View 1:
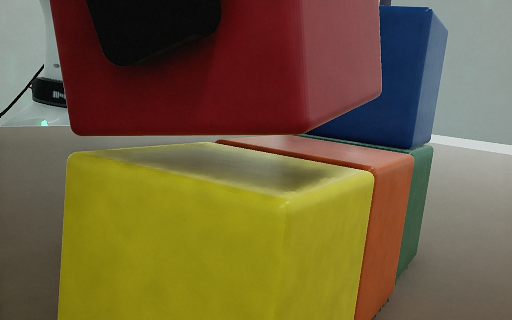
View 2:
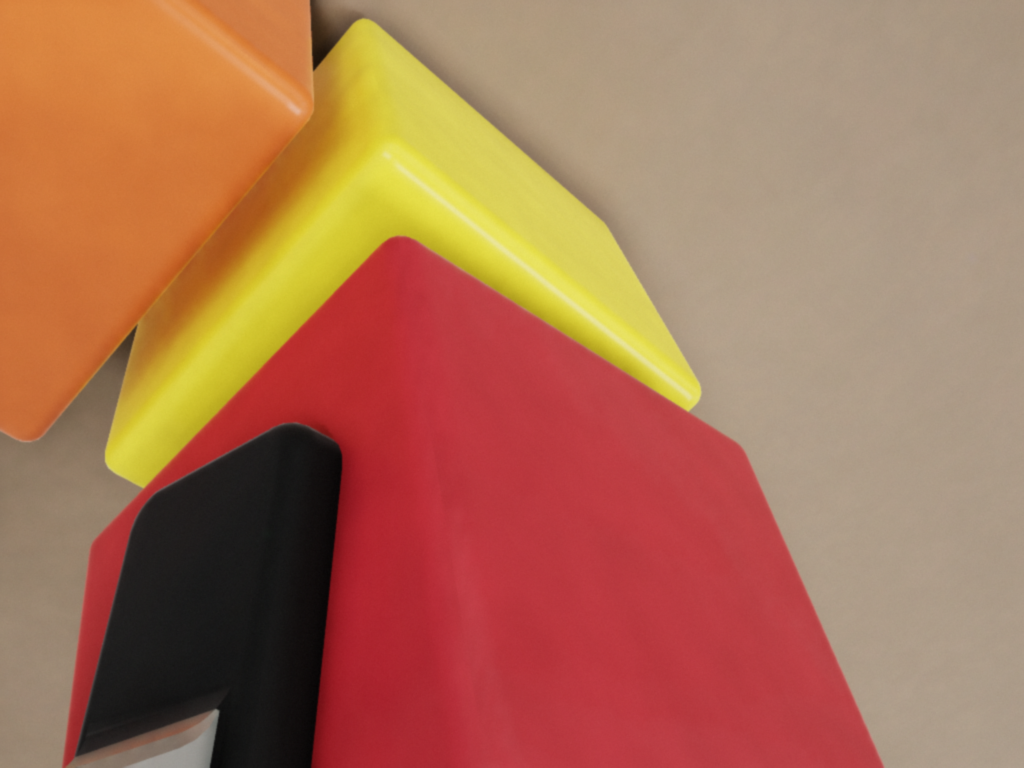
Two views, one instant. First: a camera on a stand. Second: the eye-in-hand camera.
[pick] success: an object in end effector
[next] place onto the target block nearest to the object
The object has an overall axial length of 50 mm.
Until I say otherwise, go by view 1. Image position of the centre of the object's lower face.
[240, 115]
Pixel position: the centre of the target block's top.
[234, 162]
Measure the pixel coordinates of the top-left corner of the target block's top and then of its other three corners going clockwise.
[63, 150], [205, 140], [377, 171], [289, 202]
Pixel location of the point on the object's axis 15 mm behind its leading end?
[233, 44]
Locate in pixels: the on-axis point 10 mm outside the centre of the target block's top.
[239, 116]
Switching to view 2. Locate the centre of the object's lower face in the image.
[426, 488]
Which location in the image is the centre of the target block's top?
[415, 433]
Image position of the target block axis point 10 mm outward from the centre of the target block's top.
[423, 488]
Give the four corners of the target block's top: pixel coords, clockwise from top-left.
[388, 135], [712, 399], [434, 650], [95, 471]
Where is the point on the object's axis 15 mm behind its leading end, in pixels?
[445, 608]
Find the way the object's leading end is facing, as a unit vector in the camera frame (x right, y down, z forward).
[-0.18, -0.70, 0.69]
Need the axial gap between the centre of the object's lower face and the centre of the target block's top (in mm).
10.1
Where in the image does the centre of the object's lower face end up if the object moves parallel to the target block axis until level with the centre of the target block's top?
[417, 433]
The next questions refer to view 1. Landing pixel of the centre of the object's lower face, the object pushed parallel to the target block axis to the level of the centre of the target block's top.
[235, 162]
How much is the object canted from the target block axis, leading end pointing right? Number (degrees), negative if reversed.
12
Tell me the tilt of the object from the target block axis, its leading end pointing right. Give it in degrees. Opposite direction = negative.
12
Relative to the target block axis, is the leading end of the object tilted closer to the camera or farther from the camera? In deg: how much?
4° farther
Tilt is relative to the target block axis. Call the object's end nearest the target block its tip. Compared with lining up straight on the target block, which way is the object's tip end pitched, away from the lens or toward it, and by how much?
Away from the lens, 4°
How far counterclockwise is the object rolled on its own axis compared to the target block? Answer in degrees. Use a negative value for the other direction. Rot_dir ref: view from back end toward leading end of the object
2
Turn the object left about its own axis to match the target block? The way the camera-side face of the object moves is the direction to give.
yes
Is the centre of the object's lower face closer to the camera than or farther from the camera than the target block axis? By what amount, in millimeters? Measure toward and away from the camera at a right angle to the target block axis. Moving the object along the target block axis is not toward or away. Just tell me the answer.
0.3 mm closer
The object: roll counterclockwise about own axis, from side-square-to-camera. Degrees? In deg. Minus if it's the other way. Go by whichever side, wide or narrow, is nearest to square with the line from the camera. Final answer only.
-30
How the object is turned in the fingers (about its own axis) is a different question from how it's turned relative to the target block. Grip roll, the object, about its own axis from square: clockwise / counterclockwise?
counterclockwise
